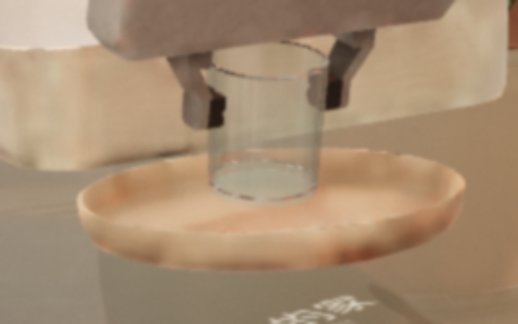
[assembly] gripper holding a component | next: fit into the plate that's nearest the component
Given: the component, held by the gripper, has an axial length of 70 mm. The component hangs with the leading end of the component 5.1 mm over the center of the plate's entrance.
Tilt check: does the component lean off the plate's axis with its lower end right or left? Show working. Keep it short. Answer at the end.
Lower end at (262,188)
50 mm back along its center line: (266,96)
If it were straight, that would be at (257,92)
The difference has a component of 8.4 px right
At about 1.97 px/mm, that's 8.4 / 1.97 = 4.3 mm
Its rear end leans asin(4.3 / 50) = 5° that way, so its lower end points left
Answer: Left
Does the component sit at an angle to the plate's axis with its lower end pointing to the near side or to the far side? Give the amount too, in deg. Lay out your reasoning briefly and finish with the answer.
If it were straight, the component would be seen about 77° from end-on
It's seen about 69° from end-on
Its rear end leans 77 - 69 = 8° to the near side, so its lower end points to the far side
Answer: Far side, 8 deg
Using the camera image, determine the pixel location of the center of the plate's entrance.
(269,188)
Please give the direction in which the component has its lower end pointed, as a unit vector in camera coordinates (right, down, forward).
[-0.03, 0.95, 0.32]
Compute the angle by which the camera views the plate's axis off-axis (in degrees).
77 deg
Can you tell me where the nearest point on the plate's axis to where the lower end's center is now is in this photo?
(269,179)
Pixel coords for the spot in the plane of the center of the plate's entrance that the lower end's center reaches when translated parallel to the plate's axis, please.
(263,198)
